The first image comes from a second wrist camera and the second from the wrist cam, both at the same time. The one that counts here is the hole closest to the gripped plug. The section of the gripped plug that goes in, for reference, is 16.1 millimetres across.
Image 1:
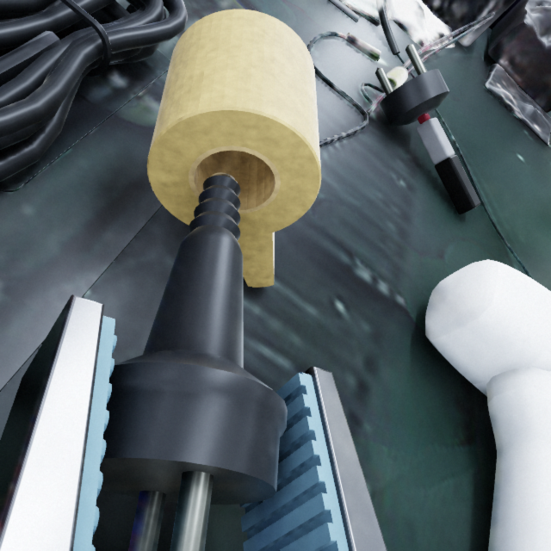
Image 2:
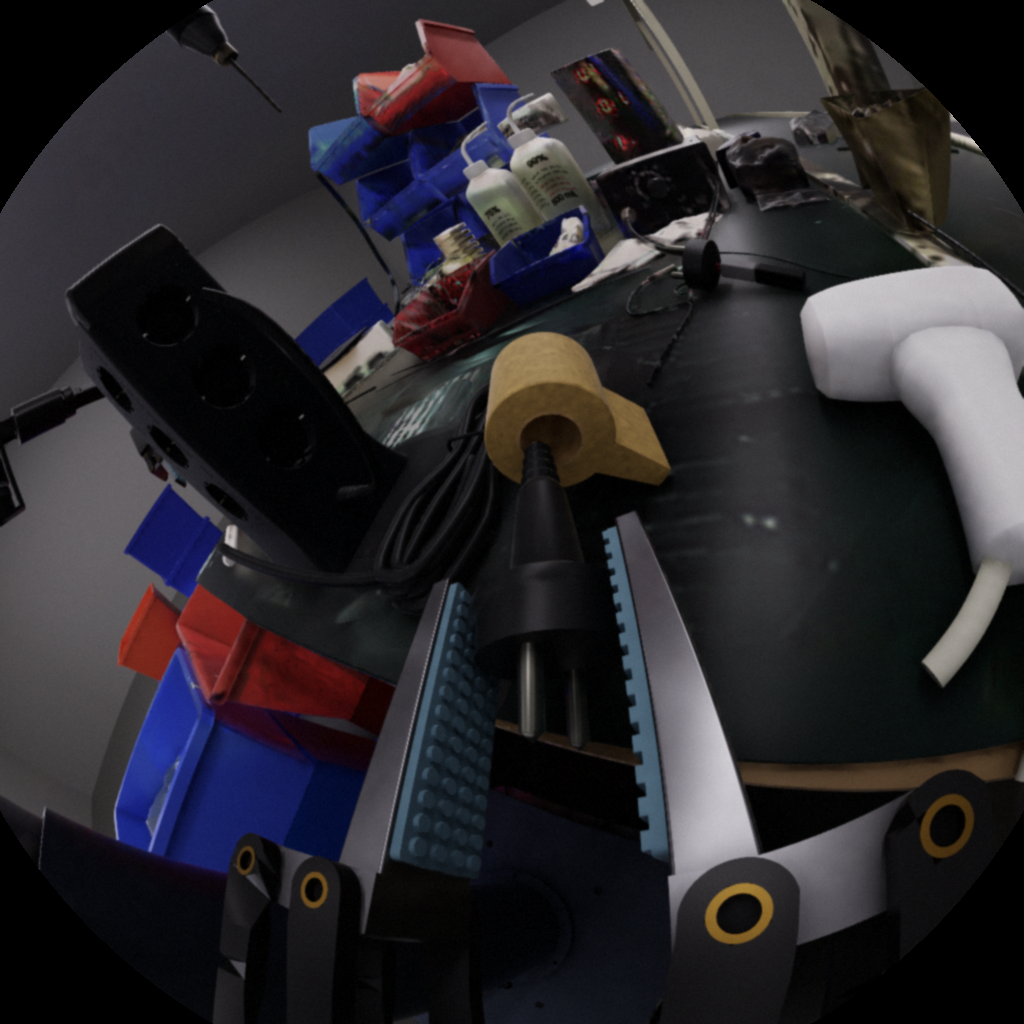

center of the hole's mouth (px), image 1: [234, 182]
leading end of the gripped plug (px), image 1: [223, 178]
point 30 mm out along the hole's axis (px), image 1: [226, 287]
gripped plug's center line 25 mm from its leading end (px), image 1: [208, 271]
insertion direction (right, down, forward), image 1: [0.01, -0.81, 0.59]
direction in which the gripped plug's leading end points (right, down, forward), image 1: [0.06, -0.83, 0.55]
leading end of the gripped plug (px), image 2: [537, 446]
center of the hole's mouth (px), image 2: [550, 440]
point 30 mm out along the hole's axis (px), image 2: [558, 510]
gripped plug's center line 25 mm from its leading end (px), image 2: [542, 510]
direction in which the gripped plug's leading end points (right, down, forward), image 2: [-0.01, -0.76, 0.65]
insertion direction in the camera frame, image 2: [0.01, -0.71, 0.70]
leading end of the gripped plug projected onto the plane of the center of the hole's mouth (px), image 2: [537, 441]
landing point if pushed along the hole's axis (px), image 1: [224, 170]
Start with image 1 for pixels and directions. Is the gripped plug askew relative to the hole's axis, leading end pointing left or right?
right
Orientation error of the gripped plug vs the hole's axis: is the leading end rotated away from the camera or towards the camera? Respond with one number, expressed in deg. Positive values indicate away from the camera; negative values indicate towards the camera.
-3
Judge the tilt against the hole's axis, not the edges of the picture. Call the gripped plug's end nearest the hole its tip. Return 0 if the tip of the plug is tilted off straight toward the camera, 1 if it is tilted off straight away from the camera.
0
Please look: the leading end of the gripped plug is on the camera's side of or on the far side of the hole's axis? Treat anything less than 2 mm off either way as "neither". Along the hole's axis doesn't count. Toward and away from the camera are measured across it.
camera's side
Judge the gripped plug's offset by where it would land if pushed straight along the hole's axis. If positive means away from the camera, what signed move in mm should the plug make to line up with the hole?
+3 mm
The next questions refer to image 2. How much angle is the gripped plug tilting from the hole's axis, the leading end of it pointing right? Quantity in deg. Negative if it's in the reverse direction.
-1
